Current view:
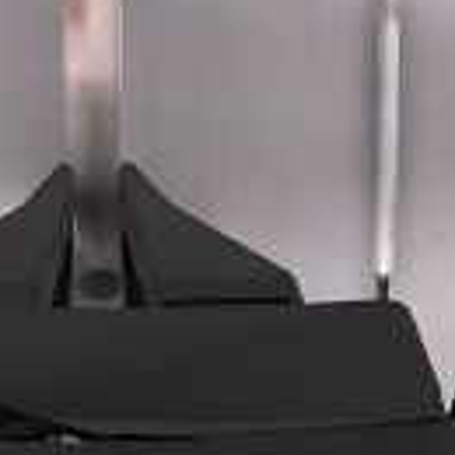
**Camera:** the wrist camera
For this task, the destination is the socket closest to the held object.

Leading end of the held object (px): (98, 264)
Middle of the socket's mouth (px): (99, 284)
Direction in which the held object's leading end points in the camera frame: [0.00, 0.89, 0.46]
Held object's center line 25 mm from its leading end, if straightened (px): (95, 172)
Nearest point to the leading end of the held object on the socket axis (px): (99, 272)
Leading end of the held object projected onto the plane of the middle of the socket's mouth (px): (99, 276)

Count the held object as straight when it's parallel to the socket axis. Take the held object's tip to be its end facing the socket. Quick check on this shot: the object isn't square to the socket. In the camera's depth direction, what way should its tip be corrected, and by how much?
Toward the camera, 2°

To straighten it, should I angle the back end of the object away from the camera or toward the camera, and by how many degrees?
Away from the camera, 2 degrees
